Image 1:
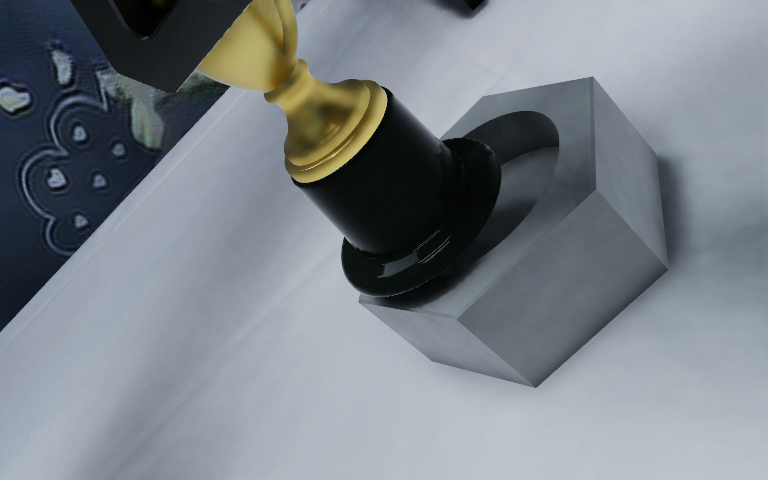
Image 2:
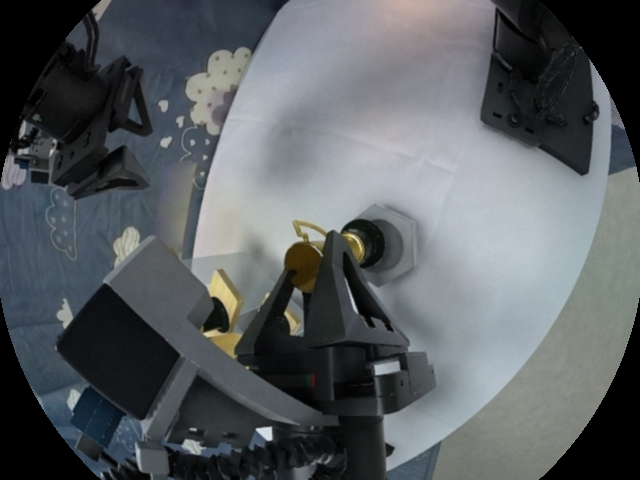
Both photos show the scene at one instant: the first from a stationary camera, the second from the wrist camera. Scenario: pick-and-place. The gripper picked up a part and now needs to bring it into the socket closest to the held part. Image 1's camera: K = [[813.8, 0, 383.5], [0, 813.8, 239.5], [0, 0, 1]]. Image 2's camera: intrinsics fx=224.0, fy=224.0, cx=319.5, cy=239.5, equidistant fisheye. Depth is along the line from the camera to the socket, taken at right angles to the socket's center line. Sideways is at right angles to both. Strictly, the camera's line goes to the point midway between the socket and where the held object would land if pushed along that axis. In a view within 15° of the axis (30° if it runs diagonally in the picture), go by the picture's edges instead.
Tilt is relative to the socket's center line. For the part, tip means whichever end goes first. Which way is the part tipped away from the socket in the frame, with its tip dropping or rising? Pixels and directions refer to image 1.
dropping
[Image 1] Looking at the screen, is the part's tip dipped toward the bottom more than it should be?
Yes
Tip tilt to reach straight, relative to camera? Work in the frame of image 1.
3° toward the camera.
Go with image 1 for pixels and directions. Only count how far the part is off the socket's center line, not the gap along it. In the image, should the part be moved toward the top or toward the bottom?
Top
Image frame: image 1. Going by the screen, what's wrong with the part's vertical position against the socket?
It's low
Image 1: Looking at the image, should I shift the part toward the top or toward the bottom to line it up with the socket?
Shift it toward the top of the image.
